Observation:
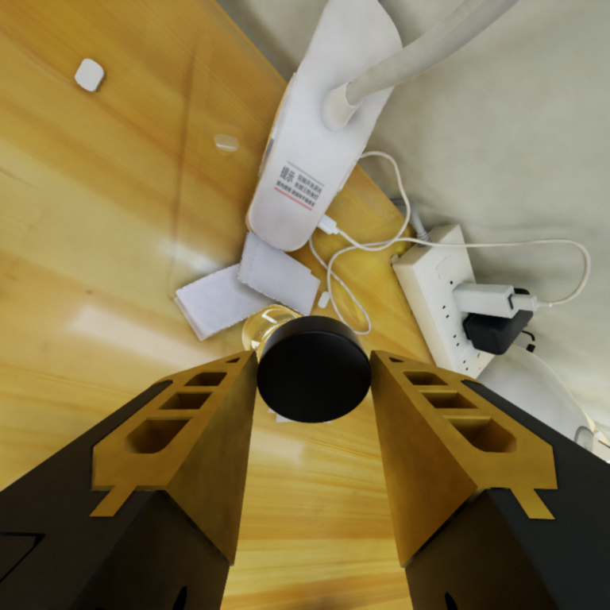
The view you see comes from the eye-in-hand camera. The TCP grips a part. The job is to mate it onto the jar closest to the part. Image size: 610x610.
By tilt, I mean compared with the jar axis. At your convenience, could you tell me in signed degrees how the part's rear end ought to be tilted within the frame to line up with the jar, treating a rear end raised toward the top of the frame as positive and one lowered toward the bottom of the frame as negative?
+14°

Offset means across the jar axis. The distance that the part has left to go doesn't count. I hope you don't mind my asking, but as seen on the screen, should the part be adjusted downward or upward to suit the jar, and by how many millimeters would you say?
Downward, 9 mm

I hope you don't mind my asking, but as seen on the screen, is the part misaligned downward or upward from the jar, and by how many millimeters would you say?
Upward, 9 mm

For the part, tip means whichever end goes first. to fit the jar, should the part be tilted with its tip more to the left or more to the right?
left
